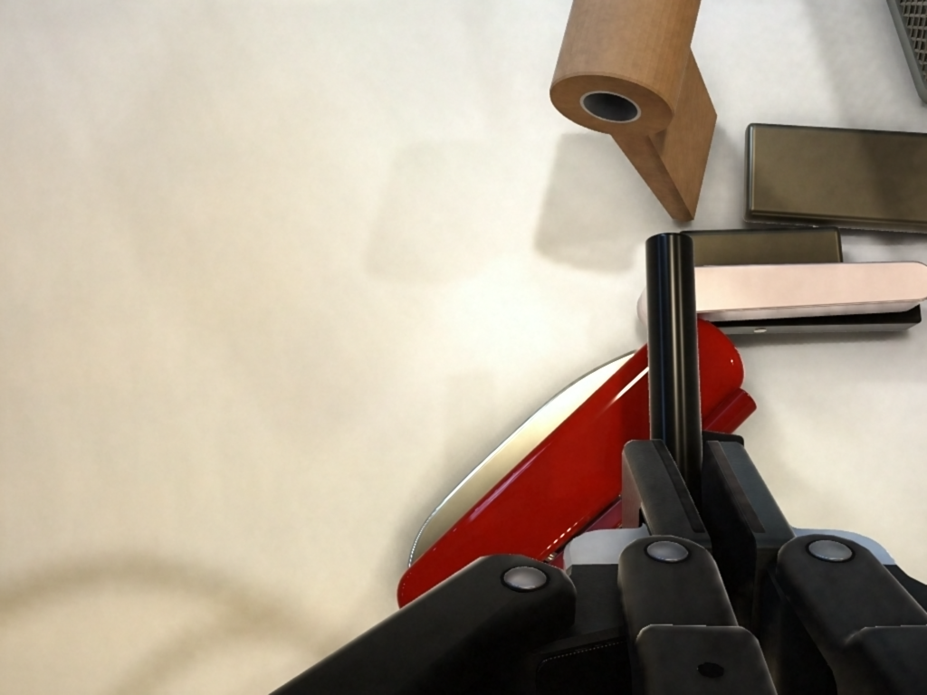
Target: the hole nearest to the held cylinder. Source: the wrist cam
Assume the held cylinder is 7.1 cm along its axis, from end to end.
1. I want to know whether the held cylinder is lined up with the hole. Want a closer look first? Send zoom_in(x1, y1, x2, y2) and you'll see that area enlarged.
zoom_in(467, 30, 927, 490)
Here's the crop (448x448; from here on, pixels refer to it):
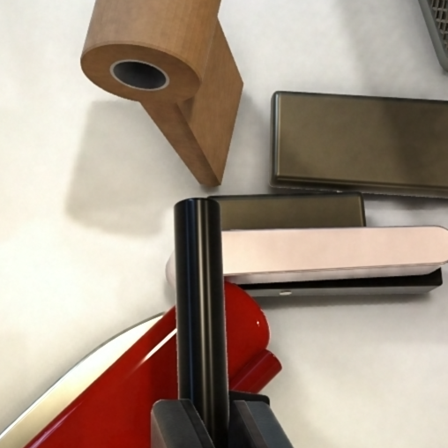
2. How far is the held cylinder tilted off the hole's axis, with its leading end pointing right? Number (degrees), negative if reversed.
-14
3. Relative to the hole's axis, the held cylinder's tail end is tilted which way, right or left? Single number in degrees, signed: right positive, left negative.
14
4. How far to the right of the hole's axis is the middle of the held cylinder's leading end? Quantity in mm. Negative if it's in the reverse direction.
16
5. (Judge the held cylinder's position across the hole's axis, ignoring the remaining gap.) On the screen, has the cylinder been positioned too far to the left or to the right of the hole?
It has been positioned too far to the right.
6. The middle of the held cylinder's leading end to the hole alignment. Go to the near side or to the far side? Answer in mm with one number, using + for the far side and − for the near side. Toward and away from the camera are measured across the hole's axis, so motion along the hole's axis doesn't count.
-2
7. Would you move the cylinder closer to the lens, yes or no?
Yes
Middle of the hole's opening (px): (139, 75)
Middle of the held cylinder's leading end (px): (196, 204)
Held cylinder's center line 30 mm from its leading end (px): (202, 363)
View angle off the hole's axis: 64°
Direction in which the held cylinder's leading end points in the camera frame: [0.02, -0.97, 0.23]
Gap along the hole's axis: 22 mm
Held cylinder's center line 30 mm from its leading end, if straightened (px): (161, 358)
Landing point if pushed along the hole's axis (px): (221, 96)
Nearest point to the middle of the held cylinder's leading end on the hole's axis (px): (112, 183)
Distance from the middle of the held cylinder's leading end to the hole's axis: 16 mm
